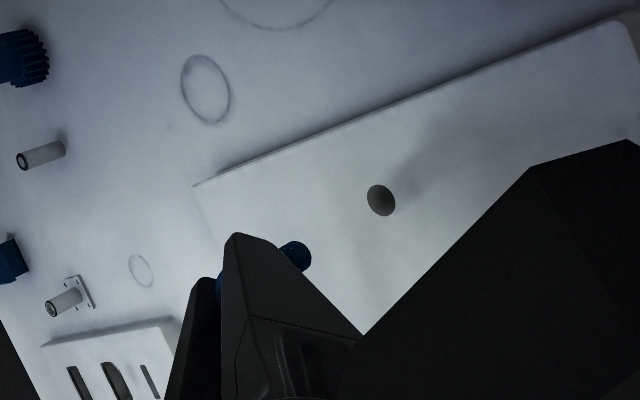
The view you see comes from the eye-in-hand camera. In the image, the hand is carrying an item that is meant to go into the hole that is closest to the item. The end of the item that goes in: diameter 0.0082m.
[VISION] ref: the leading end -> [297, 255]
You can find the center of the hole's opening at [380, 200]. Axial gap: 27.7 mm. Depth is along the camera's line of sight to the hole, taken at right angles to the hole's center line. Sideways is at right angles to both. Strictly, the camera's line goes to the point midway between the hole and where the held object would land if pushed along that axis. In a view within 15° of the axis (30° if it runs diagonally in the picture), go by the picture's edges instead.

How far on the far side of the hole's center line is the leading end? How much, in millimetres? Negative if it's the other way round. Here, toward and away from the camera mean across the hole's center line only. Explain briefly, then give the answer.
Leading end at [297, 255], hole at [380, 200]
Gap along the axis ≈ 27.7 mm
Pushed straight in, it lands at [358, 215]
Its miss has a component of 26.6 px farther from the camera
Scale that way ≈ 2.72 px/mm
Offset = 26.6 / 2.72 = 9.8 mm
Final answer: 9.8
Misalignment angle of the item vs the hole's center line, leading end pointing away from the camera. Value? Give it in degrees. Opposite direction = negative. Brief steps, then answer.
If it were straight, the item would be seen about 48° from end-on
It's seen about 34° from end-on
Its tail end leans 48 - 34 = 14° closer to the camera, so its leading end points farther from the camera
Final answer: 14
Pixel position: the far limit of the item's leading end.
[286, 263]
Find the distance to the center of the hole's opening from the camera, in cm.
20.0 cm
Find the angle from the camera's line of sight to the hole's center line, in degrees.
40°
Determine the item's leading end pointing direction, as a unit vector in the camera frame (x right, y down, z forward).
[0.44, -0.23, 0.87]
